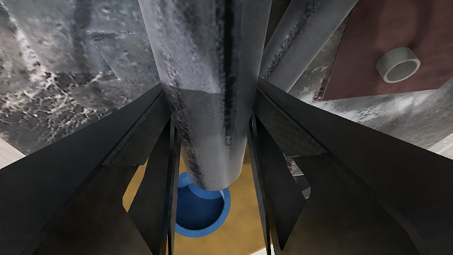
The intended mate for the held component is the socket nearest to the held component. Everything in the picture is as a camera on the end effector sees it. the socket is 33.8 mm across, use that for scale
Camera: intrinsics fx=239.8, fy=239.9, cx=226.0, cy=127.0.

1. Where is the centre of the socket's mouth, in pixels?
[196, 200]
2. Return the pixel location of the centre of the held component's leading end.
[213, 163]
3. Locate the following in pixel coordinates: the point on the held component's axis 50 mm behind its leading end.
[211, 108]
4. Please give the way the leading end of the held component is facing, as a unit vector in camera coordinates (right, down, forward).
[-0.02, 0.56, 0.83]
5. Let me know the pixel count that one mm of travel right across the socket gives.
1.7
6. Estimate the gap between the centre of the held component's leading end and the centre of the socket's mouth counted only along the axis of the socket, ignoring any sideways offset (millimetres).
21.8 mm
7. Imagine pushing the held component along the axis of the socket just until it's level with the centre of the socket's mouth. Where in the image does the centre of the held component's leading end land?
[215, 178]
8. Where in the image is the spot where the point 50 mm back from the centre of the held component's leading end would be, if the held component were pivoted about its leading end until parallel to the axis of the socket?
[209, 108]
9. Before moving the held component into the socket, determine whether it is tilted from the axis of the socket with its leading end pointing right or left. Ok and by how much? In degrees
Left, 1°
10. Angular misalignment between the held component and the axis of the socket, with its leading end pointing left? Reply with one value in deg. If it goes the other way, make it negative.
+1
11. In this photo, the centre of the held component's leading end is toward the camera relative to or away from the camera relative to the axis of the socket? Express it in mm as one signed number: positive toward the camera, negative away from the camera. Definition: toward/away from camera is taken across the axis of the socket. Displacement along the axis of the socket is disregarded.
-11.5
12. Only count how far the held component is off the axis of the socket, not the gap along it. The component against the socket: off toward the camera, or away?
away
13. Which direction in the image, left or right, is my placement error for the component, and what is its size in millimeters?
Right, 13.5 mm
